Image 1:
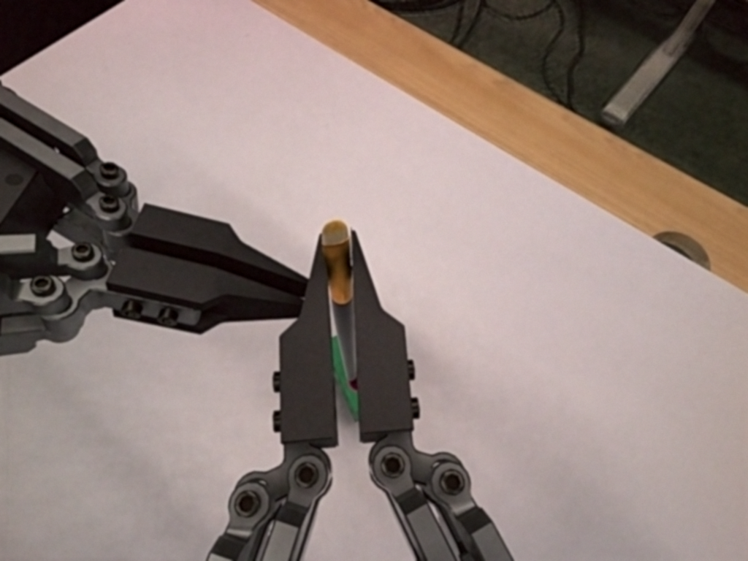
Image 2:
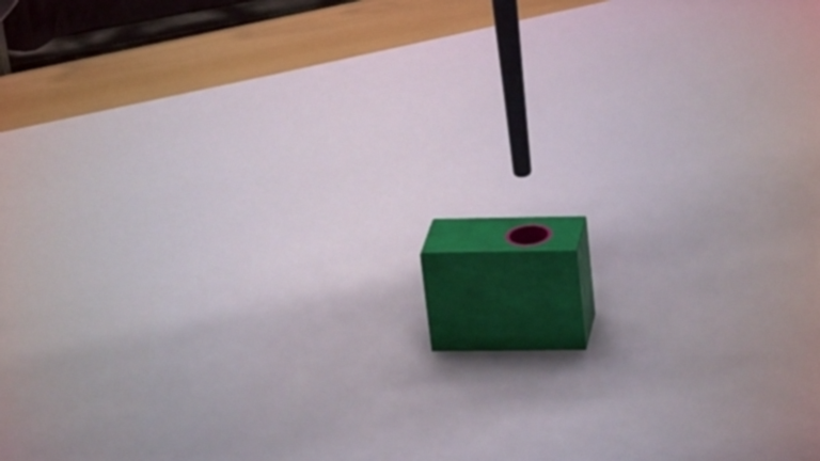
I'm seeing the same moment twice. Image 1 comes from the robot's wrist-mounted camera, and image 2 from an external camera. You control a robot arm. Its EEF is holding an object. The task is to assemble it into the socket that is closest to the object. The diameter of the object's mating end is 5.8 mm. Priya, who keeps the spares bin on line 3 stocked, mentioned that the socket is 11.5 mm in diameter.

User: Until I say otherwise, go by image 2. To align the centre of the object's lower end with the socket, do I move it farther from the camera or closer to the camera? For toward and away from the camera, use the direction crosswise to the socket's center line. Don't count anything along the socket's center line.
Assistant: Farther
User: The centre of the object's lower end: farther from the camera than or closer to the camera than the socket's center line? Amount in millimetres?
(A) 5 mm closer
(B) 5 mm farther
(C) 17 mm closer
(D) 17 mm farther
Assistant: A
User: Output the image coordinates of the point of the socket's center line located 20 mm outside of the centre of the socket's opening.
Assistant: x=522, y=174
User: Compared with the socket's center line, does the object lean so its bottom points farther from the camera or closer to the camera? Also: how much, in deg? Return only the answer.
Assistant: Farther, 0.6°
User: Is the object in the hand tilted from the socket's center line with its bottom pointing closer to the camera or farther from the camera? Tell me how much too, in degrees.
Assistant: Farther, 0.6°
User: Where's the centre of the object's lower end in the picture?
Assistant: x=522, y=174
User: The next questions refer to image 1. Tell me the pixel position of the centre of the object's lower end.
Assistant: x=351, y=375
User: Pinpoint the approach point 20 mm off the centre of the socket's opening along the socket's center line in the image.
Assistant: x=359, y=371
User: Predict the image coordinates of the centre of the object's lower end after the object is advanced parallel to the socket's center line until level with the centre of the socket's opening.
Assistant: x=351, y=385
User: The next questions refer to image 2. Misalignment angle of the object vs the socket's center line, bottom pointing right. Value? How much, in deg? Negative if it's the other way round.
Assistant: 0.1
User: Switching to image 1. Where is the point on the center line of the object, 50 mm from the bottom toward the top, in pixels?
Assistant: x=347, y=347
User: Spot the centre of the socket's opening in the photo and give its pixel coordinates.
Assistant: x=359, y=380
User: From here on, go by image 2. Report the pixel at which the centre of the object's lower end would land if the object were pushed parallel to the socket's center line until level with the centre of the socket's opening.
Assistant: x=529, y=243
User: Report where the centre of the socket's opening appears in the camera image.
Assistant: x=528, y=235
